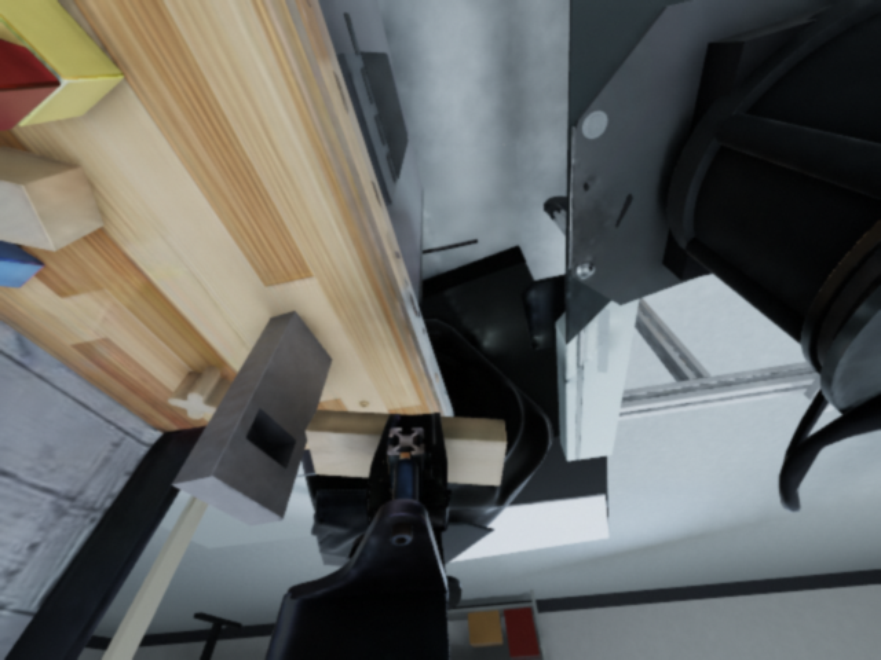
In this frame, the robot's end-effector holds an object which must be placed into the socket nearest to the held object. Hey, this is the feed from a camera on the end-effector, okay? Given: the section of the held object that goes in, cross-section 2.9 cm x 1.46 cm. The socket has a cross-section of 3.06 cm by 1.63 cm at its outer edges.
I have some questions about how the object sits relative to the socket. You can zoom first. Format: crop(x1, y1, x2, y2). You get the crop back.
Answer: crop(130, 240, 550, 660)
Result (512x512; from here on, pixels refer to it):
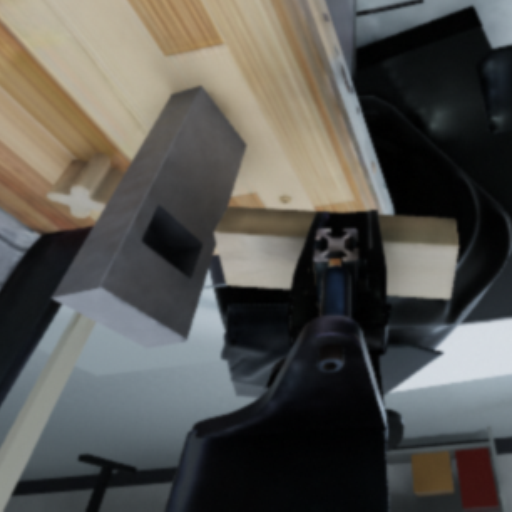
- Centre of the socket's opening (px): (175, 242)
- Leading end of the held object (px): (226, 245)
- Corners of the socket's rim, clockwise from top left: (158, 204), (202, 243), (190, 279), (141, 241)
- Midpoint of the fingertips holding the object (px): (346, 249)
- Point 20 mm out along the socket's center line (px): (218, 232)
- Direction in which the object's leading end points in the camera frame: [-1.00, -0.05, 0.07]
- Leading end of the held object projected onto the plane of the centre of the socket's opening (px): (180, 255)
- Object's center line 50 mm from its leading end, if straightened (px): (344, 220)
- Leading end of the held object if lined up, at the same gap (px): (221, 232)
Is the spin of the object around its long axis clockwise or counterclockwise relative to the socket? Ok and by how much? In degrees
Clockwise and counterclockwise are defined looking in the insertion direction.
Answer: Clockwise, 13°
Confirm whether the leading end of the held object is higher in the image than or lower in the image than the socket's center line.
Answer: Lower
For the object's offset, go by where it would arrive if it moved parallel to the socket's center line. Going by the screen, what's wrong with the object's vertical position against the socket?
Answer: It's low
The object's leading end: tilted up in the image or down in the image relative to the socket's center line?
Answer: Up
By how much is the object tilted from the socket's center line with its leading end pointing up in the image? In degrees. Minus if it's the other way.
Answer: 16
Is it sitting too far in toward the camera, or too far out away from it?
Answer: Too far out away from it
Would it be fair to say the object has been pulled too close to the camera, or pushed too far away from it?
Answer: pushed
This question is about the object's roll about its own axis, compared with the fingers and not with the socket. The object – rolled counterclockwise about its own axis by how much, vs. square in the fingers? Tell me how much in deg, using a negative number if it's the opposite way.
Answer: -1
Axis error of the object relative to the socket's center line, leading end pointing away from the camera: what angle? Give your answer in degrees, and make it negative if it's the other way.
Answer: -10
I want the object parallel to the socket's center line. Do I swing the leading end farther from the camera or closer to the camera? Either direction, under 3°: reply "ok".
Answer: Farther
